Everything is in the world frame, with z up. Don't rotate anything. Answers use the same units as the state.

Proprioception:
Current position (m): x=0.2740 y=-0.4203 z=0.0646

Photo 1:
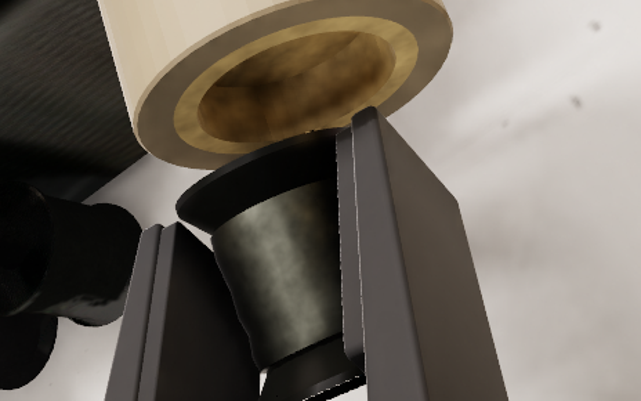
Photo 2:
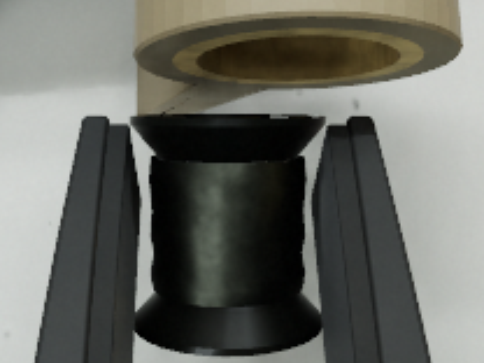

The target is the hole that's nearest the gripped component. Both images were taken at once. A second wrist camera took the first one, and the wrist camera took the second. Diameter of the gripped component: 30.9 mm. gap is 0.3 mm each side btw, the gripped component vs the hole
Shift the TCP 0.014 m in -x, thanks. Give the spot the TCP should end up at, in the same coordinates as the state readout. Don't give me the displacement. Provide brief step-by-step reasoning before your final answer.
Now at x=0.2740 y=-0.4203 z=0.0646
Move by x=-0.0140 y=0.0000 z=0.0000
x: 0.2740 - 0.0140 = 0.2600
y: -0.4203 + 0.0000 = -0.4203
z: 0.0646 + 0.0000 = 0.0646
Answer: x=0.2600 y=-0.4203 z=0.0646
